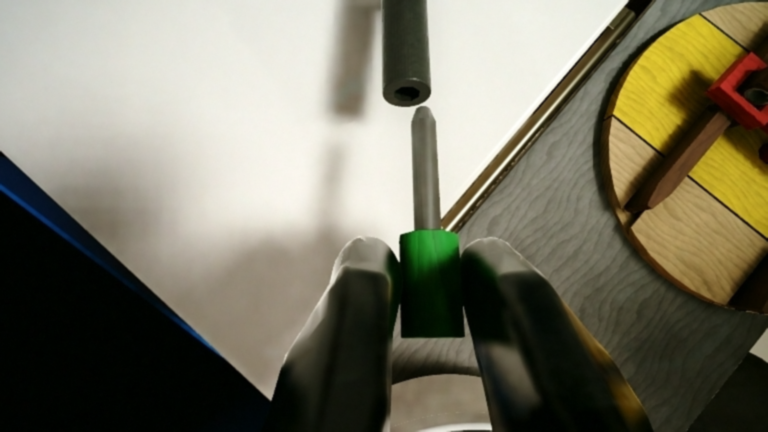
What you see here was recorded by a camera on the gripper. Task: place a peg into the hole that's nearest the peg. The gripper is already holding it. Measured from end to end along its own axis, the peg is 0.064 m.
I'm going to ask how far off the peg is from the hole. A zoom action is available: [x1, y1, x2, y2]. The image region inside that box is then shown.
[290, 0, 500, 210]
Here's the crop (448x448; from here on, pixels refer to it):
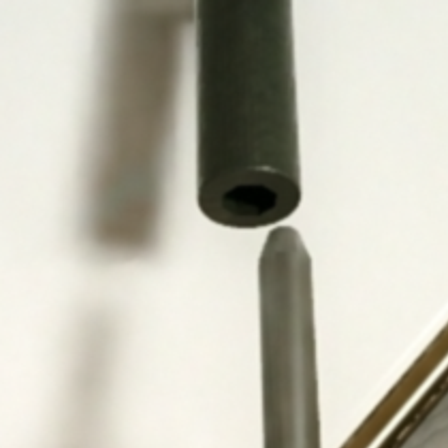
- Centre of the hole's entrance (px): (249, 200)
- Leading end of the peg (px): (282, 232)
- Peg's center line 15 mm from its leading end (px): (286, 332)
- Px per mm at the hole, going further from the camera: 3.8
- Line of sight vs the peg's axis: 58°
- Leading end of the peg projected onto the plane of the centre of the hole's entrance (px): (280, 166)

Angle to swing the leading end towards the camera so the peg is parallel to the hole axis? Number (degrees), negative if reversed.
+1

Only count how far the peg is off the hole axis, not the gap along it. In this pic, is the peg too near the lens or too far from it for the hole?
Too near

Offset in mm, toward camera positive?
8 mm

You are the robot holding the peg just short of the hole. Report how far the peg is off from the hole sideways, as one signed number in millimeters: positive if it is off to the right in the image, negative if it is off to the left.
+5 mm

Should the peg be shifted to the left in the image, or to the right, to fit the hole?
It should be shifted to the left.
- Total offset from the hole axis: 9 mm
